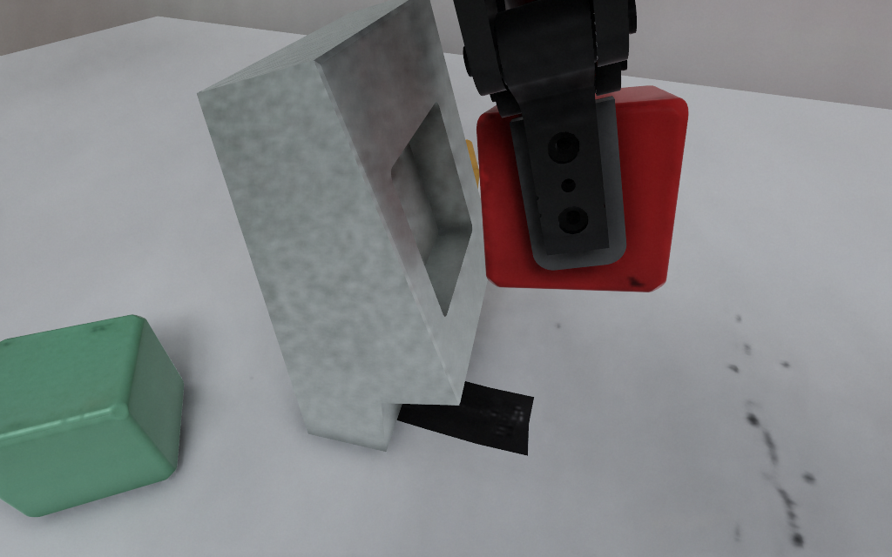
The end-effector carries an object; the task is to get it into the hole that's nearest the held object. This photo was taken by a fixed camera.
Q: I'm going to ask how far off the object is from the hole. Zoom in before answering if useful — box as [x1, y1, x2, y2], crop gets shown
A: [330, 20, 720, 410]
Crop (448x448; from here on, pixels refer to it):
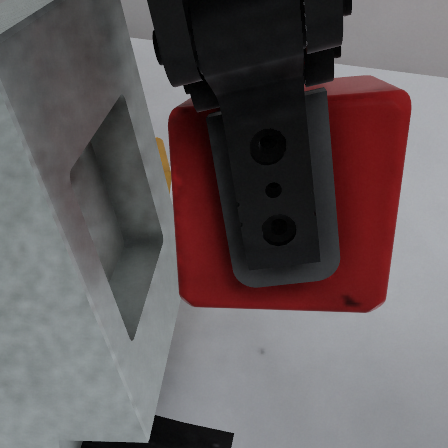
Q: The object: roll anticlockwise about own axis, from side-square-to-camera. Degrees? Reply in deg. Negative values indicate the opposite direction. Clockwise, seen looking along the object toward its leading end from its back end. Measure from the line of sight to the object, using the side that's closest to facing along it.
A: 15
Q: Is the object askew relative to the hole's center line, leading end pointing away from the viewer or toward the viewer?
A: Toward
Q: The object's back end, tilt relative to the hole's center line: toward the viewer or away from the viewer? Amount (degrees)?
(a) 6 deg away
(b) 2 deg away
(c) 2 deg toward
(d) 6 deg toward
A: b
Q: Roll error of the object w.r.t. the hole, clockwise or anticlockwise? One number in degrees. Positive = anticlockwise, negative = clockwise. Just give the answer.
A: -14
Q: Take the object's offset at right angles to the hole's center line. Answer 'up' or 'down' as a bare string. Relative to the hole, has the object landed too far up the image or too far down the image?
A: up
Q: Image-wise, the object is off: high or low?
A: High
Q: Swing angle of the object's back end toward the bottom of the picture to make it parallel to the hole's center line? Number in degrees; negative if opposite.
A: -6
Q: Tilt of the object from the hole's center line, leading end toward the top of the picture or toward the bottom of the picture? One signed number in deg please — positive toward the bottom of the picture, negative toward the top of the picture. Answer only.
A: -6
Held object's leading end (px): (188, 191)
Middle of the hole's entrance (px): (127, 214)
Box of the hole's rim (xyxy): [67, 91, 164, 345]
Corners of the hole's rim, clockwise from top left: (123, 91), (164, 239), (132, 345), (67, 174)
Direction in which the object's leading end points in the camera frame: [-0.96, -0.03, 0.28]
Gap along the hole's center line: 18.5 mm
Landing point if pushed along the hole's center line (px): (125, 200)
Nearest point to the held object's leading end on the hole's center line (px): (190, 206)
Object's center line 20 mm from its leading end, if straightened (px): (264, 180)
